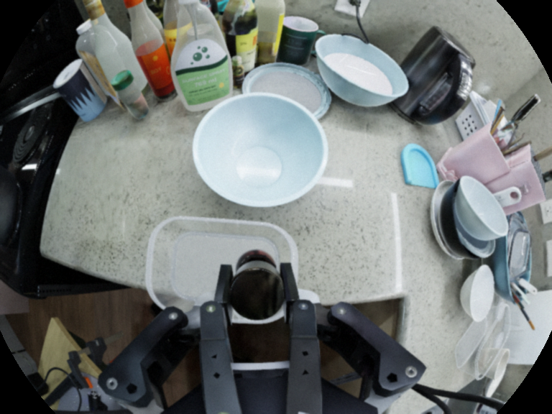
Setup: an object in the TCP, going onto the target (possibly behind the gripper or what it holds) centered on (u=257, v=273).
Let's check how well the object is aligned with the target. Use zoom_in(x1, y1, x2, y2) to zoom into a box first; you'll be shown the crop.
zoom_in(200, 250, 300, 350)
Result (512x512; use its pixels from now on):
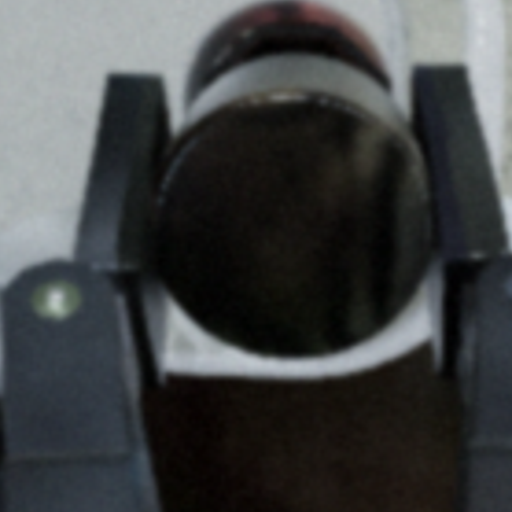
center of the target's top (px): (297, 118)
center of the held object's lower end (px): (295, 174)
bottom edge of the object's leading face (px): (295, 289)
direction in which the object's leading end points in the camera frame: [-0.07, 0.09, 0.99]
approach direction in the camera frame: [-0.11, 0.27, 0.96]
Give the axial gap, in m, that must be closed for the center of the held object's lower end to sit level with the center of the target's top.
Unclear when looking along the axis: roughly 0.0000 to 0.0120 m. A side view would help.
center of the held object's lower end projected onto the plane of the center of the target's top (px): (294, 169)
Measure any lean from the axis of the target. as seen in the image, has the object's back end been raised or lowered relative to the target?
it's been lowered.
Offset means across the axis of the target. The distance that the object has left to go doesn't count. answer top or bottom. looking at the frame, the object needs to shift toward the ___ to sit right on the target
top
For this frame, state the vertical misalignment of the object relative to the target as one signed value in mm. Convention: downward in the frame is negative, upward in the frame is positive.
-7.6 mm
